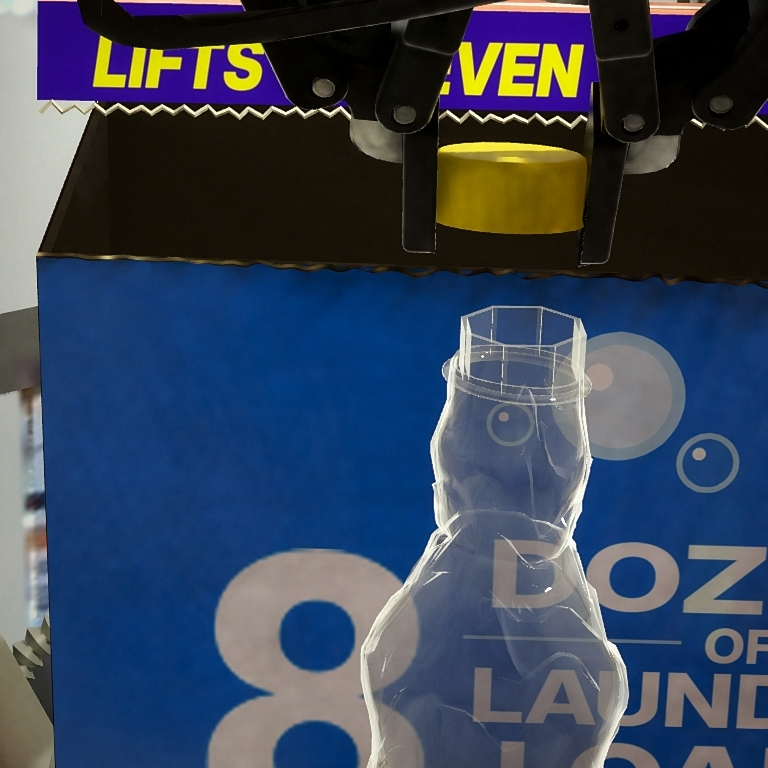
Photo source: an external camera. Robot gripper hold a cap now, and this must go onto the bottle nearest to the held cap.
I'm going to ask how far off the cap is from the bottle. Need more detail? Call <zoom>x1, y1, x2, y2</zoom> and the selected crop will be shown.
<zoom>330, 120, 720, 510</zoom>
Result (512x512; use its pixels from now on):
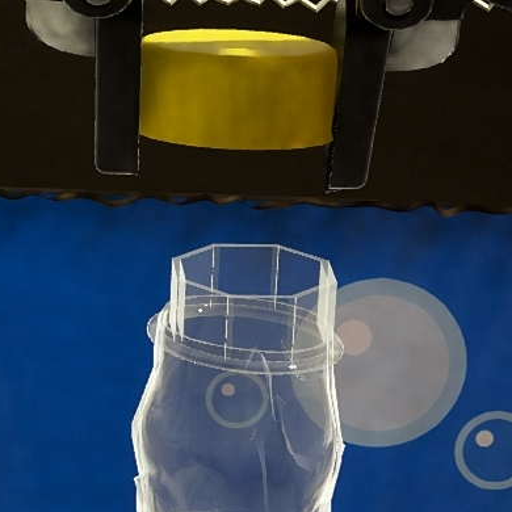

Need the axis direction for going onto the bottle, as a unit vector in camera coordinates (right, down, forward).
[-0.04, 0.93, 0.36]

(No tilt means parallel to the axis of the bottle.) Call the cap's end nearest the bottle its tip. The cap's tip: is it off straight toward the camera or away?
Toward, by 6°.

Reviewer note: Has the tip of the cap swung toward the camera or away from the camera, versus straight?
The tip has swung 6° toward the camera.

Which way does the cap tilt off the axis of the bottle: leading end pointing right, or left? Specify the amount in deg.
Right, 1°

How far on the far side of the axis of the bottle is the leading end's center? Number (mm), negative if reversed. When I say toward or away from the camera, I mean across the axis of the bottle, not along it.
-12.2

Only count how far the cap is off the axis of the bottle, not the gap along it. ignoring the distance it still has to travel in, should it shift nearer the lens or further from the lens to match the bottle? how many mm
further from the lens, 12.2 mm

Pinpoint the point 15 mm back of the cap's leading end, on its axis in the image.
(237, 46)

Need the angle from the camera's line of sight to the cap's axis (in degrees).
79°

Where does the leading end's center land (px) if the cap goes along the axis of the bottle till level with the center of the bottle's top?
(223, 291)

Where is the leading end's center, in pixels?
(233, 133)

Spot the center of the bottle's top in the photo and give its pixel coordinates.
(253, 270)
